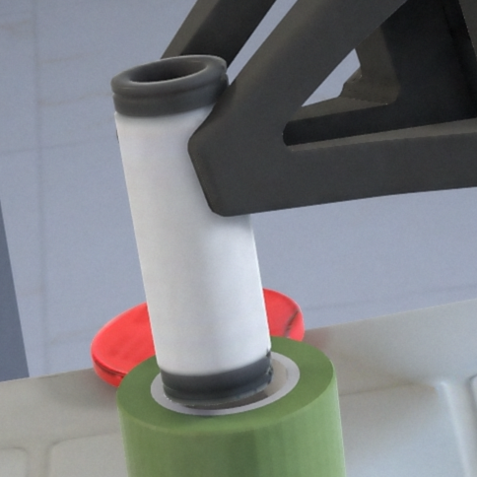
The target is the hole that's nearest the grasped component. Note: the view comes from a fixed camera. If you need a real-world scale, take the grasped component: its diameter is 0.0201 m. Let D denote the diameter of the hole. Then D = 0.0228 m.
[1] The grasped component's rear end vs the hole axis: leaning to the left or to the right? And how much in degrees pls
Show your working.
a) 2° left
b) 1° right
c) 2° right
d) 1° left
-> Leading end at [219, 384]
50 mm back along its center line: [174, 110]
If it were straight, that would be at [185, 116]
The difference has a component of 10.1 px to the left
At about 5.97 px/mm, that's 10.1 / 5.97 = 1.7 mm
Its rear end leans asin(1.7 / 50) = 2° that way, so its leading end points to the right
=> a
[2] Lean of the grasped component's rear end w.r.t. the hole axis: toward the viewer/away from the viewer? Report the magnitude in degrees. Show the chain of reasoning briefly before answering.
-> If it were straight, the grasped component would be seen about 64° from end-on
It's seen about 70° from end-on
Its rear end leans 70 - 64 = 6° away from the viewer, so its leading end points toward the viewer
=> away, 6°
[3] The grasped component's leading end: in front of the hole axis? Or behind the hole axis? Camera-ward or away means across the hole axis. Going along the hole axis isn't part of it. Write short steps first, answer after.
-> Leading end at [219, 384], hole at [224, 380]
Gap along the axis ≈ 2.0 mm
Pushed straight in, it lands at [220, 395]
Its miss has a component of 13.4 px toward the viewer
Scale that way ≈ 2.44 px/mm
Offset = 13.4 / 2.44 = 5.5 mm
=> in front
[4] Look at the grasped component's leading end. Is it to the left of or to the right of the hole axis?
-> left
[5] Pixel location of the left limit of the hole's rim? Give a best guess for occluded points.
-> [161, 389]
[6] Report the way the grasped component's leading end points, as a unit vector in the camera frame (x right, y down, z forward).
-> [0.17, 0.91, 0.37]
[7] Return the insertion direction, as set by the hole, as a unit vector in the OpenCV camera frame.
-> [0.14, 0.88, 0.45]
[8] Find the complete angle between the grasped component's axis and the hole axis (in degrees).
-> 6°
